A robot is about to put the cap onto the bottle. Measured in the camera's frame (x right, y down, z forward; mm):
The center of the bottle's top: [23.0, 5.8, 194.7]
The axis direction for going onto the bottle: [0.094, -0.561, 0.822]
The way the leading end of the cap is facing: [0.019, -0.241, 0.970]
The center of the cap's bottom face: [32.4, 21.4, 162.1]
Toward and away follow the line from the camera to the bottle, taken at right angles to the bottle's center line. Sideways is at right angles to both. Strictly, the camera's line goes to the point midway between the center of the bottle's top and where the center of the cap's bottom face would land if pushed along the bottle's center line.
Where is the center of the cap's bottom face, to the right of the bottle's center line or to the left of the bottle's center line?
right
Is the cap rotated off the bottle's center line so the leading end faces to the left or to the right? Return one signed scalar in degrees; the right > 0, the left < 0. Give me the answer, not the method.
-7
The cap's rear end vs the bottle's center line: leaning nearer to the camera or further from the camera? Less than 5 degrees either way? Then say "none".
nearer
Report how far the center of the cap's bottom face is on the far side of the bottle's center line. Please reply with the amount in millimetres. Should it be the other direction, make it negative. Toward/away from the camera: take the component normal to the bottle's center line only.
-3.7
